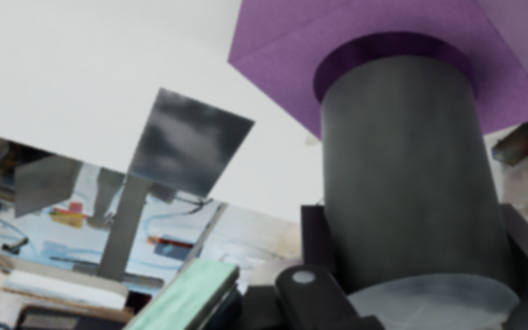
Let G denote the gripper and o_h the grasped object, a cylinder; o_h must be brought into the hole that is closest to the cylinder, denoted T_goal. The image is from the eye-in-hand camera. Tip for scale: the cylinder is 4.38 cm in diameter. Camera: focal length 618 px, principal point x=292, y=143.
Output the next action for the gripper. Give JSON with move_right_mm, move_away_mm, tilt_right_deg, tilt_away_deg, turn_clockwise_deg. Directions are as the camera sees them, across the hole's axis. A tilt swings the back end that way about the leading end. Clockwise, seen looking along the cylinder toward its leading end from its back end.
{"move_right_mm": -0.4, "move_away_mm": -2.8, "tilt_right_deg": -7, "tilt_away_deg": 0, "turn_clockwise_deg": 0}
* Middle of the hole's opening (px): x=394, y=90
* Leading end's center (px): x=395, y=105
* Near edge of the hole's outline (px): x=396, y=30
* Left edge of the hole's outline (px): x=313, y=89
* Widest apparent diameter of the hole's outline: 166 px
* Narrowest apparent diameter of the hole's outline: 107 px
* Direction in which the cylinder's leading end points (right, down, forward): [-0.01, -0.81, 0.58]
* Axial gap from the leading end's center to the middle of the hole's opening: 0.0034 m
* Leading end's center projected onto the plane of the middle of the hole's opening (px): x=395, y=96
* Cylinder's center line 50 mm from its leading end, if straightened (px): x=391, y=263
